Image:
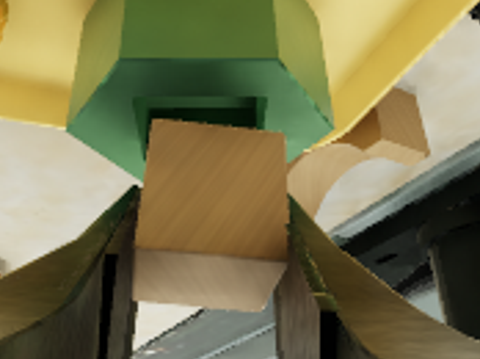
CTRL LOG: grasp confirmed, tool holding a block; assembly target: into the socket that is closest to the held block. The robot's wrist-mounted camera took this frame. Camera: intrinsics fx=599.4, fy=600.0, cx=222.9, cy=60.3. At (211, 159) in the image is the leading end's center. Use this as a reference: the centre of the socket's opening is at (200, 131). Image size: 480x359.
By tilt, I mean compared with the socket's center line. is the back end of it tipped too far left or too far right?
left

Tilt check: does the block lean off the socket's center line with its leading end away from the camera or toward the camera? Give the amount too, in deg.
3 degrees away

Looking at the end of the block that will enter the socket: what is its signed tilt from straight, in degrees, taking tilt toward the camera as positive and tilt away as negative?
-3°

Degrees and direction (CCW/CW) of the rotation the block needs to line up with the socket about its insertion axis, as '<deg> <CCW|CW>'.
7 CCW

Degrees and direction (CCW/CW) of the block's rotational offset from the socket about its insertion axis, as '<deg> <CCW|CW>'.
7 CW

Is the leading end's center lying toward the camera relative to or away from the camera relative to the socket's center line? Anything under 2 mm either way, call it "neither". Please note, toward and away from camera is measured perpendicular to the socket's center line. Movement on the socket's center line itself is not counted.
toward

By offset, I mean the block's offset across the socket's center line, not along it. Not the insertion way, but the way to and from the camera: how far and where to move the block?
6.2 mm farther from the camera
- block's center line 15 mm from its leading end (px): (208, 217)
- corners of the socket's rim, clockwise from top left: (131, 97), (268, 96), (259, 161), (143, 162)
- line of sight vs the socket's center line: 59 degrees
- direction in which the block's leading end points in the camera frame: [0.04, -0.75, 0.65]
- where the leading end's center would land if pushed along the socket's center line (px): (211, 118)
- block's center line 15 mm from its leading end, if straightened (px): (212, 219)
